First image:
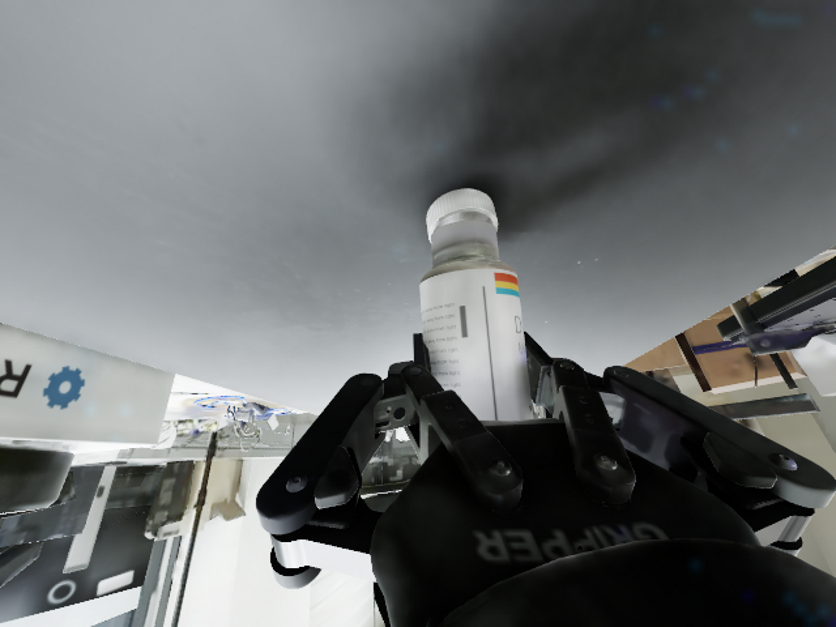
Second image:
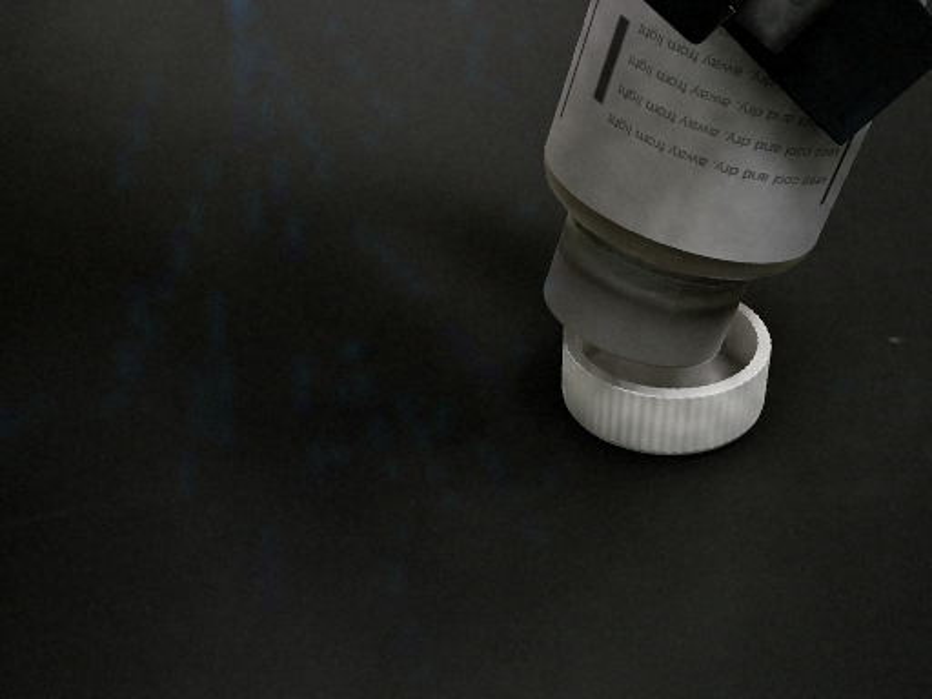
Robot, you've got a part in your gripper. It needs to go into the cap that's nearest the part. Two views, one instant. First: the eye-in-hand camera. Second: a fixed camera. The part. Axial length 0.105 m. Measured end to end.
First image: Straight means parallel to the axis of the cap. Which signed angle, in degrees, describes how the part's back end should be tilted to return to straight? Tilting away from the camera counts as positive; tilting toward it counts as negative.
-15°

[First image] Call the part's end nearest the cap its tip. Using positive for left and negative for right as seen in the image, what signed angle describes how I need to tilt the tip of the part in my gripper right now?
5°

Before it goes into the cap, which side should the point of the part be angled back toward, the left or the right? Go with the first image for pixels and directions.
It should be angled back toward the left.

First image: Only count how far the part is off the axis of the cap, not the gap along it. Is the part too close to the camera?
Yes.
